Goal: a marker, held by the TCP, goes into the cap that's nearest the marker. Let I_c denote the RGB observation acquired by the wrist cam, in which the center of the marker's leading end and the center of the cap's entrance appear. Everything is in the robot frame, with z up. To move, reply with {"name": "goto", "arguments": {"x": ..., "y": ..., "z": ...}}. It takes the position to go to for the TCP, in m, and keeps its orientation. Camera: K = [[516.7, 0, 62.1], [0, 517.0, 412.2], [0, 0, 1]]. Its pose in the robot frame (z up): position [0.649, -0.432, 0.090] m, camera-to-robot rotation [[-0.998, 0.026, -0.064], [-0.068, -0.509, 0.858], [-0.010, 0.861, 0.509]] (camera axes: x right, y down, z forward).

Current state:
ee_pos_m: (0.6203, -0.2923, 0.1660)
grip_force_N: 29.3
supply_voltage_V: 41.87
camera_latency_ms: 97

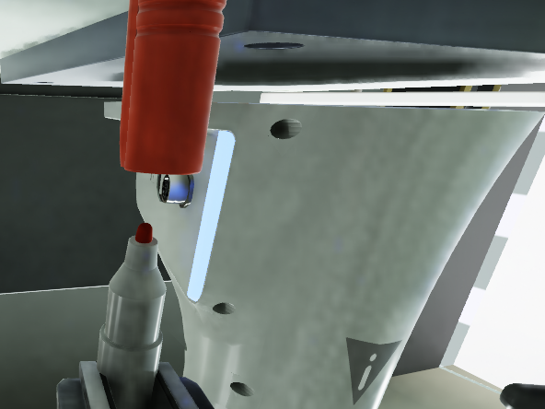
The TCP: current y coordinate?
-0.2923
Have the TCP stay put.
{"name": "goto", "arguments": {"x": 0.6203, "y": -0.2923, "z": 0.1660}}
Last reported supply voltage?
41.87 V
